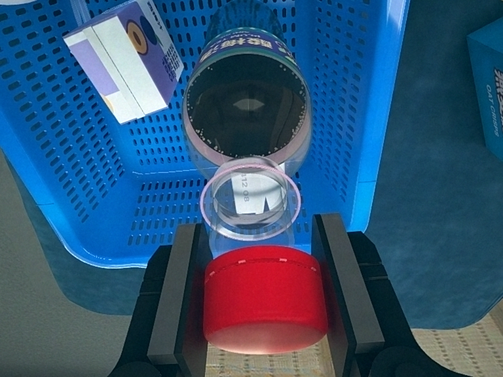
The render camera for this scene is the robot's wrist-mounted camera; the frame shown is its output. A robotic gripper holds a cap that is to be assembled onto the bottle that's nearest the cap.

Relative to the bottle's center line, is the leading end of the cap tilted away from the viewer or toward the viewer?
toward

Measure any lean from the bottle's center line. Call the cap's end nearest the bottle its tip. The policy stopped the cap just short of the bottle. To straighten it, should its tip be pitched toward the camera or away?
Its tip should be pitched away from the camera.

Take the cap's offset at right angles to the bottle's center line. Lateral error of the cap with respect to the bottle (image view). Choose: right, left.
Right
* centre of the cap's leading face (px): x=262, y=273
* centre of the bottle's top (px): x=251, y=243
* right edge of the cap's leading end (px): x=319, y=270
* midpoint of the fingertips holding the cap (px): x=261, y=257
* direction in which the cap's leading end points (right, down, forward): [-0.03, -0.78, 0.63]
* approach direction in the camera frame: [-0.03, -0.62, 0.79]
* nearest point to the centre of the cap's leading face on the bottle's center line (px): x=252, y=271
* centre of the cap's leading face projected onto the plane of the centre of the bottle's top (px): x=260, y=245
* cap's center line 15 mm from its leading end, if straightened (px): x=265, y=325
